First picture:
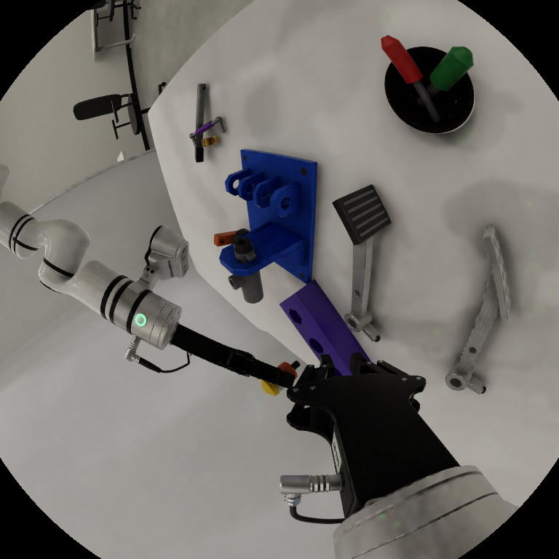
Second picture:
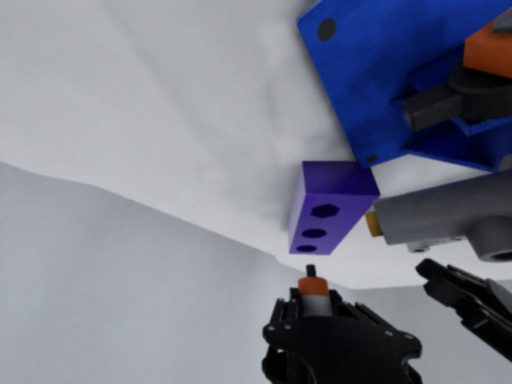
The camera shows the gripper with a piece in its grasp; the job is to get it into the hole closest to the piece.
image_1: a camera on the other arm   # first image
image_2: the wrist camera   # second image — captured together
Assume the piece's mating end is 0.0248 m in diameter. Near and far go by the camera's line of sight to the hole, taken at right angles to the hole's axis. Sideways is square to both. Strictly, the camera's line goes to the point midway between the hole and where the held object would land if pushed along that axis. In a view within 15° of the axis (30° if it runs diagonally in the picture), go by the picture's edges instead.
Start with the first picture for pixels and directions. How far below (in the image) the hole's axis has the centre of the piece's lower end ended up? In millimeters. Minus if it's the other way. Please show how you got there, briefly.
Leading end at (298, 362), hole at (316, 345)
Gap along the axis ≈ 31.8 mm
Pushed straight in, it lands at (315, 348)
Its miss has a component of 1.0 px down in the image
Scale that way ≈ 0.74 px/mm
Offset = 1.0 / 0.74 = 1.4 mm
=> 1.4

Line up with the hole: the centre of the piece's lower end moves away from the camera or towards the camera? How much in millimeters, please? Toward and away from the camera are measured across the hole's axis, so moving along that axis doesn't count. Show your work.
The first picture: leading end at (298, 362), hole at (316, 345)
The second picture: leading end at (310, 265), hole at (313, 233)
Let g be the gap along the axis, d the offset away from the first picture's camera, and s the offset downward in the first picture
s ≈ 1.3 mm
In the first picture it looks 31.9 mm out along the axis: 0.91 g + 0.42 d = 31.9
In the second picture it looks -7.0 mm across the axis (right is positive): -1.0 d + 0.04 s = -7.0
Solving: g = 31.8 mm, d = 7.1 mm
=> Towards, 7.1 mm

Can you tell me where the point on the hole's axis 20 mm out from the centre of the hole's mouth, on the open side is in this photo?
(305, 355)

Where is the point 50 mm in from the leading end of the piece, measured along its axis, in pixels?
(268, 387)

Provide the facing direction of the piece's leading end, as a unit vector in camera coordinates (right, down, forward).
[0.75, -0.47, 0.46]

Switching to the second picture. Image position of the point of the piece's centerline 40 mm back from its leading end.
(315, 313)

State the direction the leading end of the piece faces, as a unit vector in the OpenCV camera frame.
[0.05, -0.81, 0.58]

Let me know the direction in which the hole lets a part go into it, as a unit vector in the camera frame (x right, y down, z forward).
[0.06, -0.82, 0.57]

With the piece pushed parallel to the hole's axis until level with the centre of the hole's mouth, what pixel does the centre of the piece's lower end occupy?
(307, 234)
